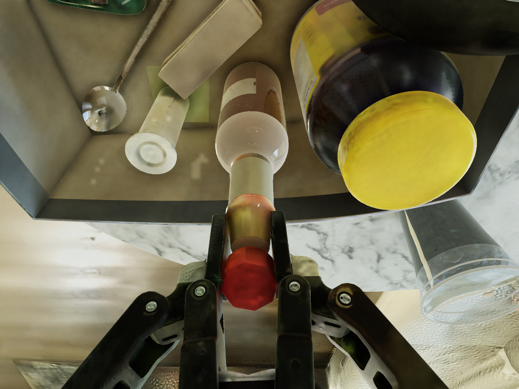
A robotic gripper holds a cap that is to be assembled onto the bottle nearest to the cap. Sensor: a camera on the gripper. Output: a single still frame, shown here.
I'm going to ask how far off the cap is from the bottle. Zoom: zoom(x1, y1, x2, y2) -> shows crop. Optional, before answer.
zoom(180, 210, 300, 330)
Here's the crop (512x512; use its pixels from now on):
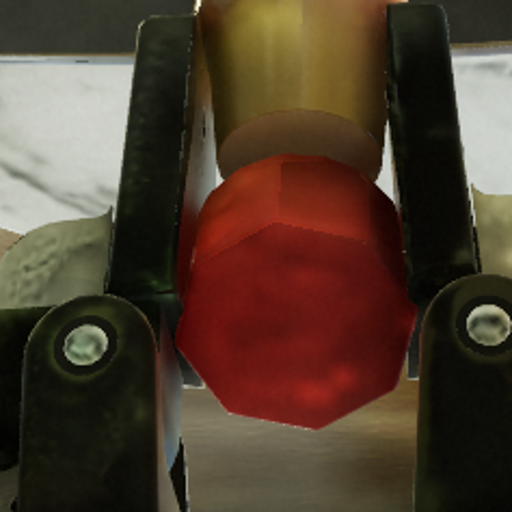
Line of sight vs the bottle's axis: 51 deg
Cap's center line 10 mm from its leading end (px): [297, 303]
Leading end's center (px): [299, 251]
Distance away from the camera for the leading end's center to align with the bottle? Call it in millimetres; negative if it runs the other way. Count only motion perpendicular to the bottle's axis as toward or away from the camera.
-7
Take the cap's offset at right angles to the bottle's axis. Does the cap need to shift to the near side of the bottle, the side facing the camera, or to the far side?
near
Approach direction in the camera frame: [-0.01, -0.67, 0.75]
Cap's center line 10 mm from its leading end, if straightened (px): [298, 332]
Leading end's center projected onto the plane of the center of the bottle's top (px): [300, 202]
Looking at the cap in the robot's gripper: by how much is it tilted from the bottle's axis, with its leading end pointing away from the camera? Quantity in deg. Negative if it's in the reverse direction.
24
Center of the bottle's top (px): [299, 164]
